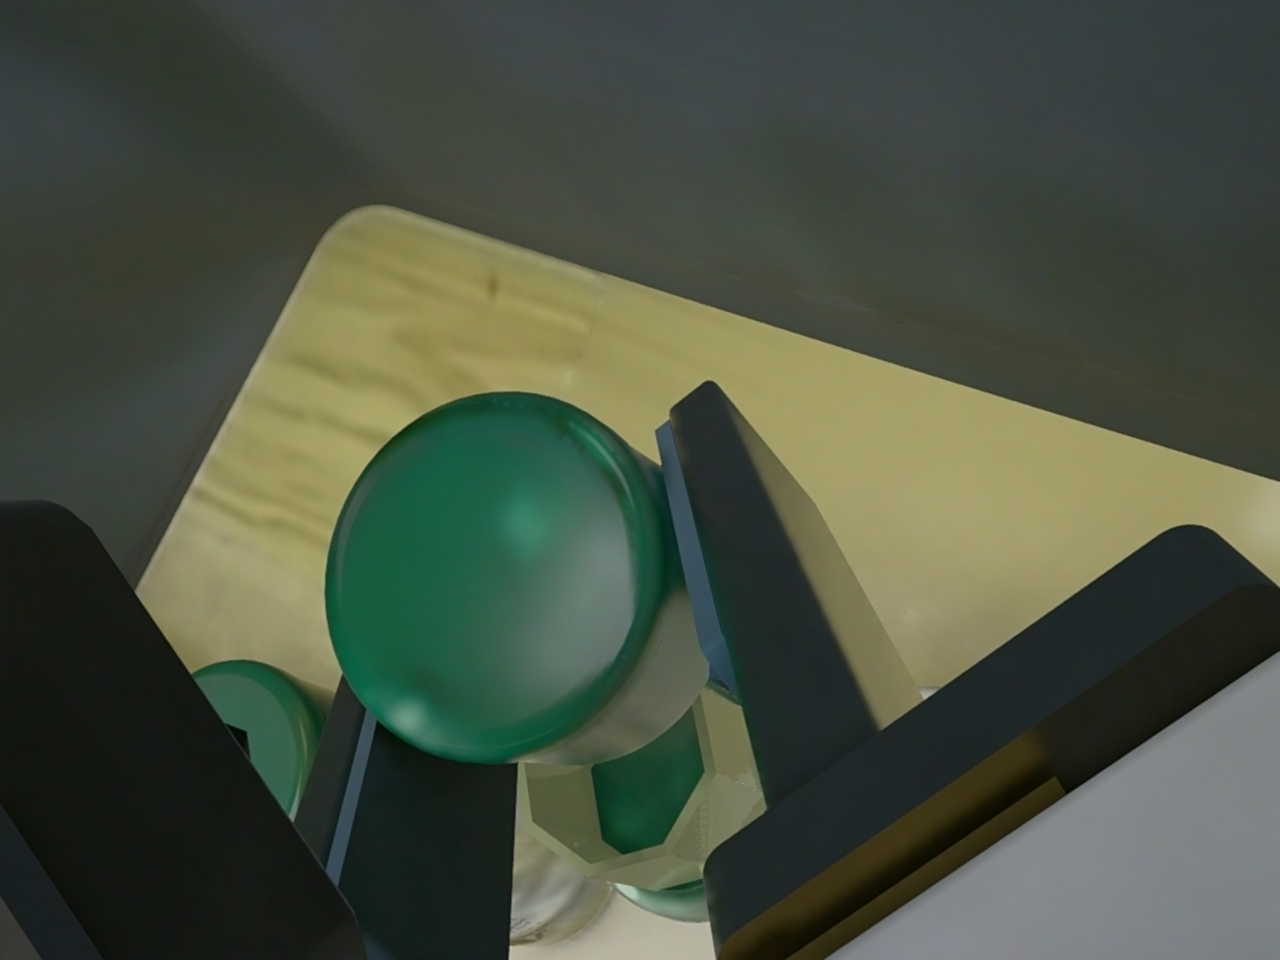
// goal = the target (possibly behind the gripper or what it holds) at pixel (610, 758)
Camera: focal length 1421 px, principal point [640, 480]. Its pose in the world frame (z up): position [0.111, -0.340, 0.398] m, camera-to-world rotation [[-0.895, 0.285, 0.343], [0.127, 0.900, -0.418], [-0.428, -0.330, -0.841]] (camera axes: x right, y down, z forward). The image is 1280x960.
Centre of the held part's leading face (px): [577, 602]
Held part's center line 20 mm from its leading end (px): [494, 573]
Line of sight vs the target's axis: 28°
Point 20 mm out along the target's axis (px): [531, 729]
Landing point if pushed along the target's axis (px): [686, 662]
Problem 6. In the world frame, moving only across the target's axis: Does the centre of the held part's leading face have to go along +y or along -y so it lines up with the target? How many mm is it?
+y, 9.5 mm
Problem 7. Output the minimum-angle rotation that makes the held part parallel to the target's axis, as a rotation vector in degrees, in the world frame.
[8, 3, 0]
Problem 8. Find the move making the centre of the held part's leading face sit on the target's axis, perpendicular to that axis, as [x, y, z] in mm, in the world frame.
[12.0, 9.5, 0.0]
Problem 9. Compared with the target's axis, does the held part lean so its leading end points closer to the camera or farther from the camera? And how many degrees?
Farther, 7°
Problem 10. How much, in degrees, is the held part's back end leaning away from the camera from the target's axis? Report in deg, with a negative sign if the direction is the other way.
-7
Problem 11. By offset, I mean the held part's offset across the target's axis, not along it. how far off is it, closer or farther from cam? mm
closer, 4.4 mm
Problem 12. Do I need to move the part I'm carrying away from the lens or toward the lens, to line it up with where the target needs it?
I need to move it away from the lens.
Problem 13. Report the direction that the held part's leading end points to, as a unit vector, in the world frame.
[0.06, -0.14, -0.99]
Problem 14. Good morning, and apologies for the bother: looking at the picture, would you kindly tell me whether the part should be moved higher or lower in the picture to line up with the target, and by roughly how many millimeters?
Lower, by 14.6 mm
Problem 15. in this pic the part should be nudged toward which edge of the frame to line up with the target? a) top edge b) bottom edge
b
